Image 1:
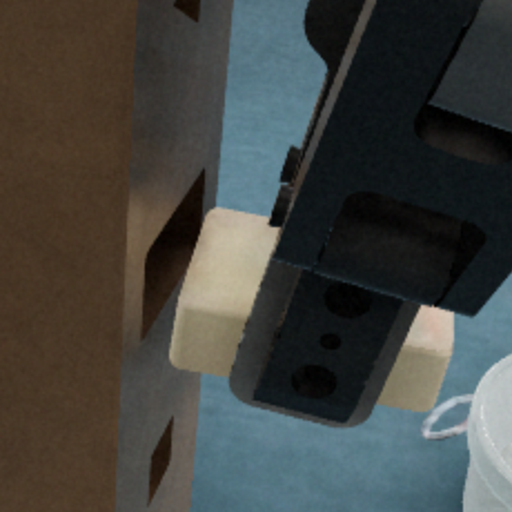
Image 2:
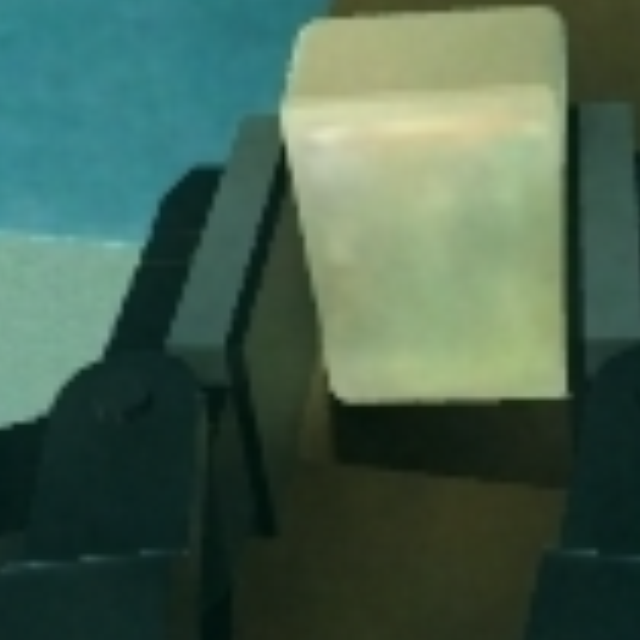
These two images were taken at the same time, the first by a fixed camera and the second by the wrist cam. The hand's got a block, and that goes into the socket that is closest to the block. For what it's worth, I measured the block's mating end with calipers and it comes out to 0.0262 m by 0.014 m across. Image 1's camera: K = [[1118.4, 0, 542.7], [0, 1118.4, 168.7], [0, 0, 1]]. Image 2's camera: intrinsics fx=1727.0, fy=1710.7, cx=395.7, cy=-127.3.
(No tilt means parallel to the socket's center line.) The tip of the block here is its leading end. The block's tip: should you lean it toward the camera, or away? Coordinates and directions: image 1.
away
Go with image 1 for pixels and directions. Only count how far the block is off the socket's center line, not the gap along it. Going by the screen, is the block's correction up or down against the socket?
The correction is up on the screen.
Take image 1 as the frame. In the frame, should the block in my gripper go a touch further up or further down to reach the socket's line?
up
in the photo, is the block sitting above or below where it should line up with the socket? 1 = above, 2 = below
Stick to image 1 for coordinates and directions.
2
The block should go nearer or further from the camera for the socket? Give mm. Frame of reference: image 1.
Nearer, 2.0 mm.
